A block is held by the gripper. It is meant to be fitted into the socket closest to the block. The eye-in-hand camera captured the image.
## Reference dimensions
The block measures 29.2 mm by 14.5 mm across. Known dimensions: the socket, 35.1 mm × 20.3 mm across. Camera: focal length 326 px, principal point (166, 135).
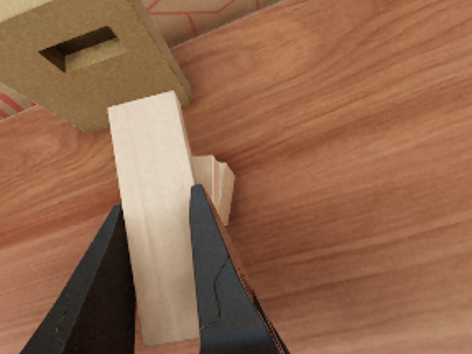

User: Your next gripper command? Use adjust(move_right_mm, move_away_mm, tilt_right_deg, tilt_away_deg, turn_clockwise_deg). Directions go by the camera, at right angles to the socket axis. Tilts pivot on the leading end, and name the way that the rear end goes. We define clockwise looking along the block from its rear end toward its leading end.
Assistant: adjust(-23.9, -1.3, -3, -5, -7)
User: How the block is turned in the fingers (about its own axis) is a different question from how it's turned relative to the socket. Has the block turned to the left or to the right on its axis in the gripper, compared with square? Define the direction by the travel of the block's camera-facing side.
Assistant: right
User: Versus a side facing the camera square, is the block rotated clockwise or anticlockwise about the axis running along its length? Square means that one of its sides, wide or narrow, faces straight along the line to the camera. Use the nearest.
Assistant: anticlockwise
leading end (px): (144, 104)
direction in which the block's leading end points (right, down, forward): [-0.19, -0.94, 0.29]
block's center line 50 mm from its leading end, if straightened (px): (160, 221)
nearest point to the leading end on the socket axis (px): (88, 107)
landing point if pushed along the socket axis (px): (137, 50)
